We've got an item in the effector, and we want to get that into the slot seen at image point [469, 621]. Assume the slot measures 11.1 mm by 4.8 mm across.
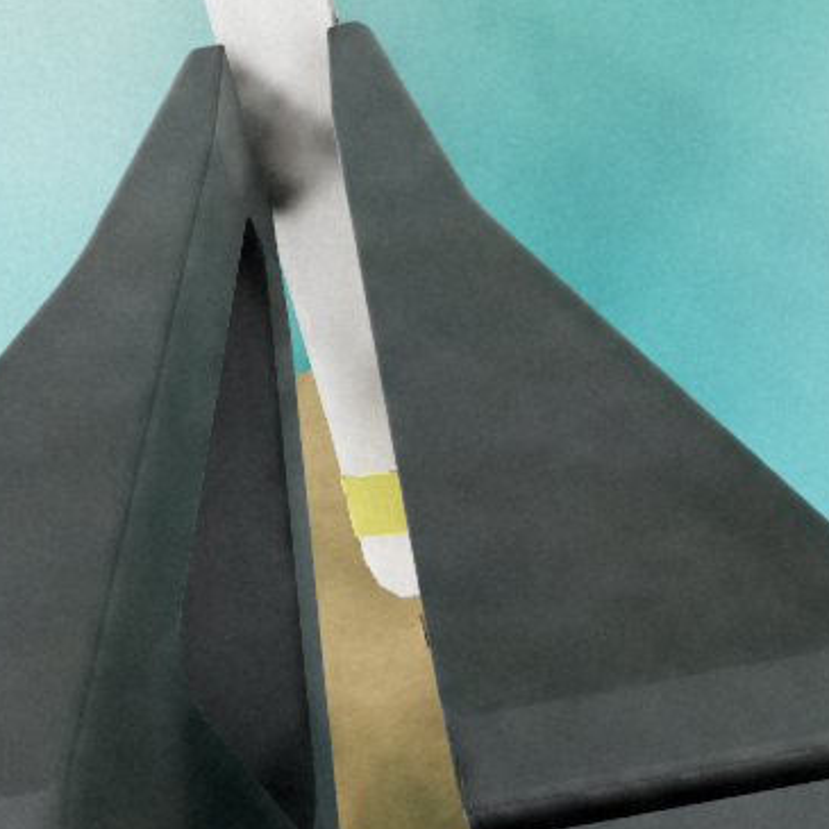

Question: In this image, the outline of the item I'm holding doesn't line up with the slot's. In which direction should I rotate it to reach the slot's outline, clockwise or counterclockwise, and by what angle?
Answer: Counterclockwise, 6.0°.
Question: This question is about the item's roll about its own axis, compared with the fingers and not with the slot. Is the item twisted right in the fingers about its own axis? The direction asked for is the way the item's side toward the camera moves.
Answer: no
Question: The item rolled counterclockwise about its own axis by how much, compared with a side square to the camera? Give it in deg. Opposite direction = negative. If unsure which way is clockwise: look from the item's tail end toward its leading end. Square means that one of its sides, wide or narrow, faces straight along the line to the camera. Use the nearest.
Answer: -12.0
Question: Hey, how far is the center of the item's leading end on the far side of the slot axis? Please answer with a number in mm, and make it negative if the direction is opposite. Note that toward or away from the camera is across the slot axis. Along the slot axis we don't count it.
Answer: 5
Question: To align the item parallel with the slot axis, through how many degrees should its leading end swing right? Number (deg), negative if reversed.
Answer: 1.0
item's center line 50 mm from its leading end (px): (316, 215)
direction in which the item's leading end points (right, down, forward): [0.14, 0.79, 0.60]
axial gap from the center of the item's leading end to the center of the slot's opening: 2 mm
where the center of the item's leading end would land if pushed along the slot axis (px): (414, 598)
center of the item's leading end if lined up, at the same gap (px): (467, 612)
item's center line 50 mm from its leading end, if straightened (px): (311, 235)
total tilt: 3.5°
